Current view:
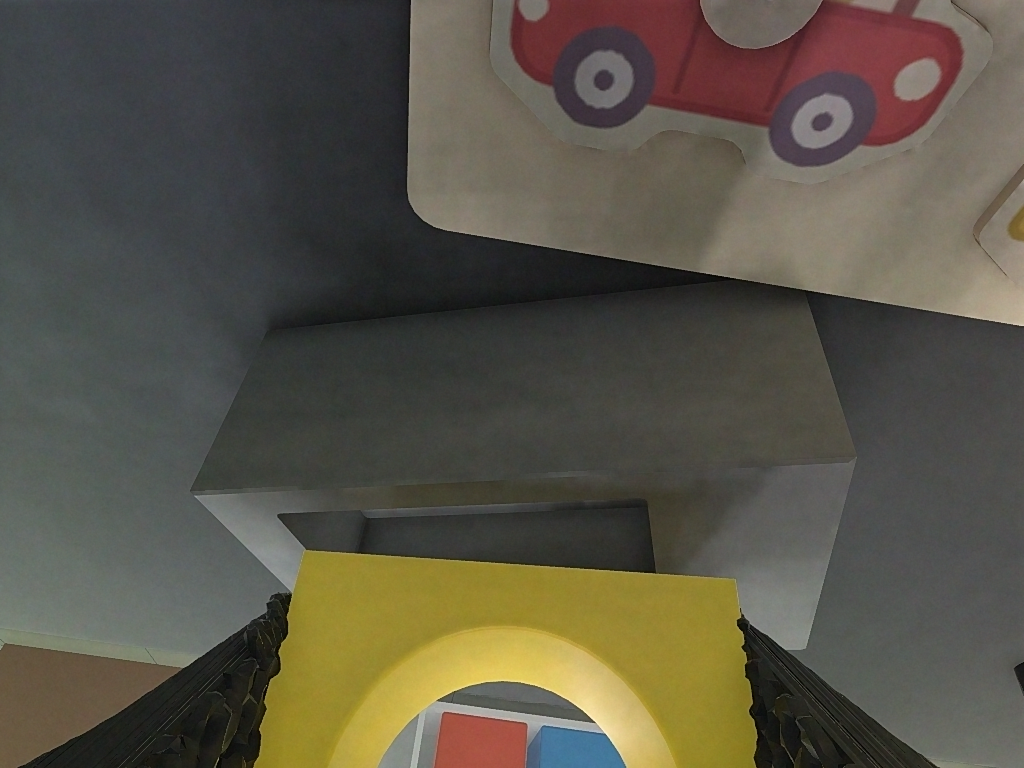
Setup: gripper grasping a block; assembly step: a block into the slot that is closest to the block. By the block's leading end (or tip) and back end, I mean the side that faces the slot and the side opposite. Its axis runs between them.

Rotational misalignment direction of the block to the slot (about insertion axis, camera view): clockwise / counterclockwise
clockwise
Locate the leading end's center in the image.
(516, 598)
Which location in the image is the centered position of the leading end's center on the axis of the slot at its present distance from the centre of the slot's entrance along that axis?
(465, 608)
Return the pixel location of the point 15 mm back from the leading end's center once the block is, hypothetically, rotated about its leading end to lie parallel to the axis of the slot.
(506, 704)
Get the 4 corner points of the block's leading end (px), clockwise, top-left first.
(302, 547), (737, 576), (688, 639), (342, 615)
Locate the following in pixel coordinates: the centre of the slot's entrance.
(473, 553)
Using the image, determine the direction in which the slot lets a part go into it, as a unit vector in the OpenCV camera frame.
[0.09, -0.74, 0.67]
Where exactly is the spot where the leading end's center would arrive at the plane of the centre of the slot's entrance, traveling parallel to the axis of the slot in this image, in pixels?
(520, 541)
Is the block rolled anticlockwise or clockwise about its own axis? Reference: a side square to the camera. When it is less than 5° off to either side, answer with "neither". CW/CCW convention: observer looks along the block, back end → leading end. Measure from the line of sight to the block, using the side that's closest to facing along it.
neither
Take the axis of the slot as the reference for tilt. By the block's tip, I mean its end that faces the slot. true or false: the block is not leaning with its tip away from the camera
true
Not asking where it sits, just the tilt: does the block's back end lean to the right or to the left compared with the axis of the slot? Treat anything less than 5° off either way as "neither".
neither
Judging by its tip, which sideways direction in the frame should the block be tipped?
Right
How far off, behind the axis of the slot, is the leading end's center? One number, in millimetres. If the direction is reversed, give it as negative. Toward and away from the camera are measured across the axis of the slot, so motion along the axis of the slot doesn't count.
-5.8
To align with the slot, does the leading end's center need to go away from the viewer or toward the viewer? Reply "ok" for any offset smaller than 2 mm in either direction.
Away
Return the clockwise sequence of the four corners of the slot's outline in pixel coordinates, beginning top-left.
(274, 513), (646, 497), (658, 590), (345, 594)
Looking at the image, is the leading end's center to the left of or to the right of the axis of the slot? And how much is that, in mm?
7.5 mm right
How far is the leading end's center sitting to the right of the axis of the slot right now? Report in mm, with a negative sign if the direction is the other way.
7.5
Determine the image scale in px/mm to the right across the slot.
6.0
